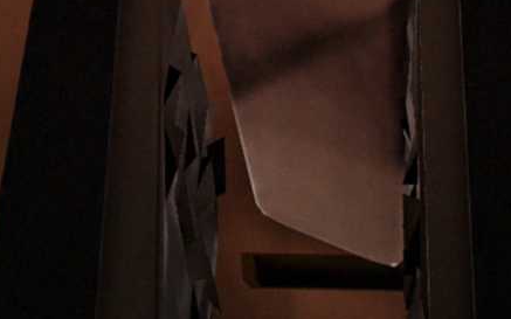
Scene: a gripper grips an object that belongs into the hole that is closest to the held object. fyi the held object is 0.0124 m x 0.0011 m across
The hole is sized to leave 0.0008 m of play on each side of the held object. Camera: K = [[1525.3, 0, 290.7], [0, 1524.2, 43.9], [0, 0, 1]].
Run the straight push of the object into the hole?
Not yet. Twist the object 22 deg anticlockwise, as seen from its tail end. Then guide it straight in.
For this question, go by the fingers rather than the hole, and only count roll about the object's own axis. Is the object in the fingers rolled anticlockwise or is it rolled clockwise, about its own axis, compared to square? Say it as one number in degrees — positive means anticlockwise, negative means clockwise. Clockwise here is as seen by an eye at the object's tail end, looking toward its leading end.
-24
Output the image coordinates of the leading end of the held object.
(330, 239)
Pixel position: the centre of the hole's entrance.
(336, 272)
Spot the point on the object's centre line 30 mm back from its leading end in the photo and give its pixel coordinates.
(306, 61)
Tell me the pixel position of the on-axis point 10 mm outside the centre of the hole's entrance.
(330, 228)
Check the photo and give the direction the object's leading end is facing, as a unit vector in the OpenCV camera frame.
[0.07, 0.46, 0.88]
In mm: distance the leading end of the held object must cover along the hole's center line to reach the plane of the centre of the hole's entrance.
8.9 mm
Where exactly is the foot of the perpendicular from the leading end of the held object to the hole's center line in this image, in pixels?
(330, 233)
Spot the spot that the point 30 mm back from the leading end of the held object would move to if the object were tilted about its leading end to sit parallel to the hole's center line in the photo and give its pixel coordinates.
(302, 60)
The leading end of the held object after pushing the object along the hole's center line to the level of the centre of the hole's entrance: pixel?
(336, 278)
